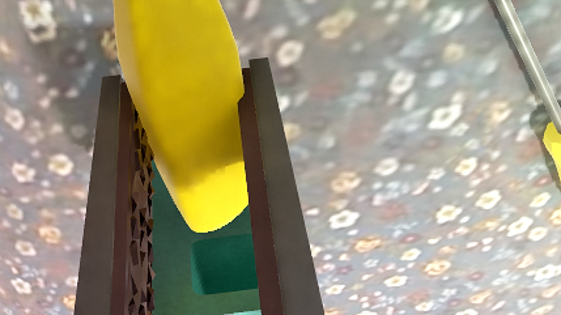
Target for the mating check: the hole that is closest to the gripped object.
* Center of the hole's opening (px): (228, 262)
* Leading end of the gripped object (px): (215, 208)
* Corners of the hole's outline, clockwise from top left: (190, 241), (262, 231), (271, 286), (192, 296)
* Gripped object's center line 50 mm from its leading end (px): (186, 89)
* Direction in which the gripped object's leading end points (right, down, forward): [0.13, 0.62, 0.78]
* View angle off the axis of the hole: 32°
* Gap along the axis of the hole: 18.6 mm
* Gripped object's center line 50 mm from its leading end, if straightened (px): (182, 48)
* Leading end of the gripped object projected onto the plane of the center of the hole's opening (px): (223, 250)
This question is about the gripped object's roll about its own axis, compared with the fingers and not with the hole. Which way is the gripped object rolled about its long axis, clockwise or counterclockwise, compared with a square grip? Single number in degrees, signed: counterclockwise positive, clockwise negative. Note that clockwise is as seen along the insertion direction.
27
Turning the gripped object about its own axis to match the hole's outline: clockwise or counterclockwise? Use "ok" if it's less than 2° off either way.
Clockwise
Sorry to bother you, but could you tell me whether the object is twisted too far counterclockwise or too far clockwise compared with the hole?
Counterclockwise
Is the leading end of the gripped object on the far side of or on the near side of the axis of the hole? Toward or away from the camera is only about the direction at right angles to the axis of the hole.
Far side
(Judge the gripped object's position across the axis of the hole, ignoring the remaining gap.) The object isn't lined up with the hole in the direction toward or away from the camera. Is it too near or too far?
Too far
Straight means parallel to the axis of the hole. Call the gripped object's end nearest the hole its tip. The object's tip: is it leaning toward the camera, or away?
away
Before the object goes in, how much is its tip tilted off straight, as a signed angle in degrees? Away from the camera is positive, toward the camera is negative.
+13°
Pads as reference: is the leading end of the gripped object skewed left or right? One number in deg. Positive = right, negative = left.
0
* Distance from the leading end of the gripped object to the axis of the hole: 4.0 mm
